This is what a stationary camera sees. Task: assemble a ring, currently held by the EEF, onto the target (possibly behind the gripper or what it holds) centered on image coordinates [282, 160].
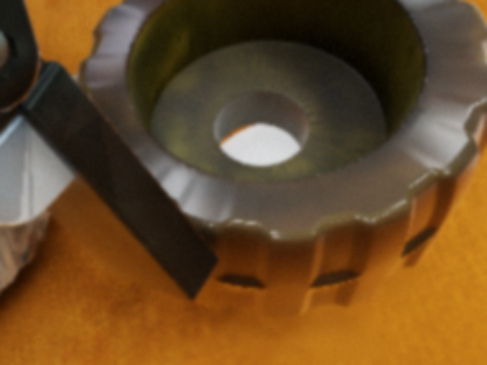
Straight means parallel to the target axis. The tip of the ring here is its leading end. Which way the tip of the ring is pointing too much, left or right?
It points too much to the left.
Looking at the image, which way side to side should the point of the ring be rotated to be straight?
Right
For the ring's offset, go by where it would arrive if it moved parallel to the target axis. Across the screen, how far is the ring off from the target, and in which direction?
4.4 mm to the left
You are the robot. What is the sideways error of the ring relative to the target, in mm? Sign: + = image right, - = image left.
-4.4 mm
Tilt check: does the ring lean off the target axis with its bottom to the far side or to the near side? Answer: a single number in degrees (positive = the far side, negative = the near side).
3
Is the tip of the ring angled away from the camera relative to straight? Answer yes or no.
yes
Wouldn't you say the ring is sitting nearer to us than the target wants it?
Yes
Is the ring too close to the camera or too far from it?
Too close
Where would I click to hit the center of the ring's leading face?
(258, 160)
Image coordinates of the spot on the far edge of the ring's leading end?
(252, 34)
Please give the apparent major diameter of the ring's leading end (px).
351
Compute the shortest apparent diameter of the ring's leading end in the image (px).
283
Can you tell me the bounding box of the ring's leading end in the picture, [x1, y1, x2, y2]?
[100, 33, 451, 319]
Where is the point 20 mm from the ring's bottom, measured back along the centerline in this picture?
(261, 103)
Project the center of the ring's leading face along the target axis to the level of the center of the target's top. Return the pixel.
(259, 178)
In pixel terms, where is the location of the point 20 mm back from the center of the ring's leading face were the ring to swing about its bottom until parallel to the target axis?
(252, 98)
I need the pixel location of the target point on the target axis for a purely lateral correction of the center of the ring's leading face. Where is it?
(281, 141)
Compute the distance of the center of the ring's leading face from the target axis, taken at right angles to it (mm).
6.0
